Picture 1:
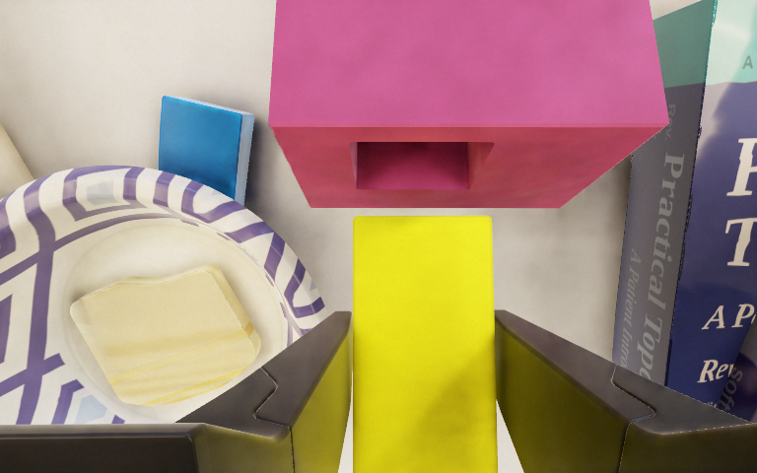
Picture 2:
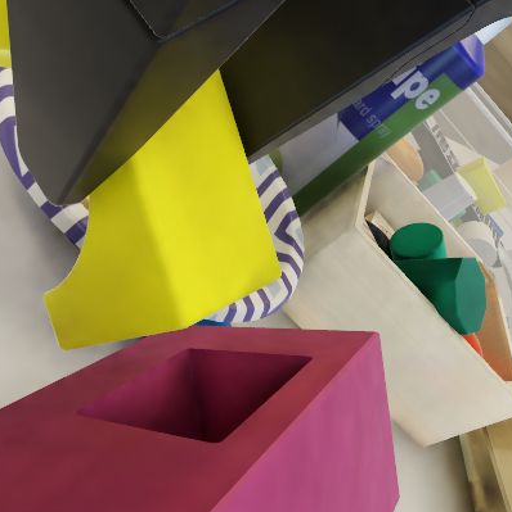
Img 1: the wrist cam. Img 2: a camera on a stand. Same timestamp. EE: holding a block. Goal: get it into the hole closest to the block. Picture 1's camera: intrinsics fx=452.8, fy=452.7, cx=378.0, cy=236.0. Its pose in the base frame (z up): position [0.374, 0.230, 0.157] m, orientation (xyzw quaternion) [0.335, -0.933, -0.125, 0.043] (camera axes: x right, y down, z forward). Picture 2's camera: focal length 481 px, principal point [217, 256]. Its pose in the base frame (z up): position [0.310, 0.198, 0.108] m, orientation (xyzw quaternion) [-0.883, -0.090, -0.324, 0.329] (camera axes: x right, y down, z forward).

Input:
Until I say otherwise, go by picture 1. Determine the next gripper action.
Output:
Tilt the block's back end 10° toward the viewer, pivoting on its leading end. Shift the block 1.9 mm toward the viewer. Then push it straight in.
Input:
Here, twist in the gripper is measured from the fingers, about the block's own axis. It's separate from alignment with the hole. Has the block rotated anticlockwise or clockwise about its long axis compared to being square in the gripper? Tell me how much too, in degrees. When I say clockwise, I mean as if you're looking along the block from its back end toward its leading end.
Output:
Anticlockwise, 1°
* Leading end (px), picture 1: [418, 221]
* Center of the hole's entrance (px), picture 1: [416, 168]
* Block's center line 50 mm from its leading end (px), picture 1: [419, 434]
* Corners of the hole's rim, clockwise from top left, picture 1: [348, 141], [496, 141], [469, 189], [355, 189]
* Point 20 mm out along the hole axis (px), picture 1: [418, 248]
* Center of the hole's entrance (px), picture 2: [199, 384]
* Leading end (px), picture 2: [177, 313]
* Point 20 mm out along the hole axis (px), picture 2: [179, 272]
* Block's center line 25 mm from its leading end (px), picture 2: [132, 175]
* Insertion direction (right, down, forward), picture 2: [0.16, 0.98, 0.13]
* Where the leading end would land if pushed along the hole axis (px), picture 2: [189, 383]
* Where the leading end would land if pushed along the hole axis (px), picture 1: [417, 171]
